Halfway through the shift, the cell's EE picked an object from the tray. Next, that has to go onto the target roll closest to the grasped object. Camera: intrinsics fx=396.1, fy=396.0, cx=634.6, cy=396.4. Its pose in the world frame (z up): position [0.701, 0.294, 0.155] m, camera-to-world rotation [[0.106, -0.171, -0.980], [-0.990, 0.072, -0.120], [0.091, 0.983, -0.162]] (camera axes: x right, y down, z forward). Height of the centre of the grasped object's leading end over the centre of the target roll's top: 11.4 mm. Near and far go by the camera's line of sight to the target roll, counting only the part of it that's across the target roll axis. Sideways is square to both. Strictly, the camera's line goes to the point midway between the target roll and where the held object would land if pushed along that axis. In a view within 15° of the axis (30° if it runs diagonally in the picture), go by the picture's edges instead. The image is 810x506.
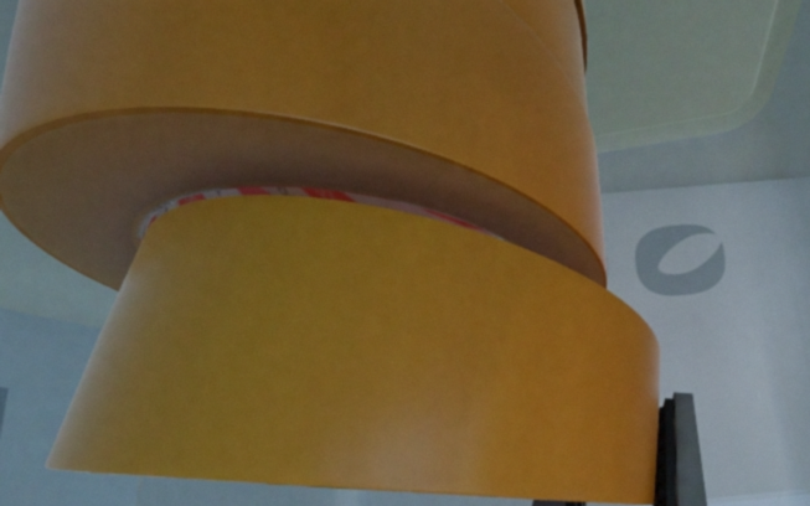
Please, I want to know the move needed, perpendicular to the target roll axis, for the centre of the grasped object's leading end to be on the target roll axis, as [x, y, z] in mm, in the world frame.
[4.6, 12.9, 0.0]

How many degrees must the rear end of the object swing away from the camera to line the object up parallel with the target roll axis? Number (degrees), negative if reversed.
1

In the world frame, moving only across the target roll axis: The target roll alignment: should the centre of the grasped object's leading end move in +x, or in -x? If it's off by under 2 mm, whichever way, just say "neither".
+x

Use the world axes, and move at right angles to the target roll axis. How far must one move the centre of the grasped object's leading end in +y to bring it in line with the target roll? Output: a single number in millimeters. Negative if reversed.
12.9

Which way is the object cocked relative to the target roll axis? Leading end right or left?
right

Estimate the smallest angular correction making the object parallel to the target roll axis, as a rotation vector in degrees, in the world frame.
[9, -4, 0]

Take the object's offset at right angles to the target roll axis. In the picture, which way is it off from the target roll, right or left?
right
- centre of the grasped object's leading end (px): (458, 345)
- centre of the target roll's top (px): (394, 296)
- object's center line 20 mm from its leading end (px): (443, 424)
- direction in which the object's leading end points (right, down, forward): [0.06, -0.97, 0.25]
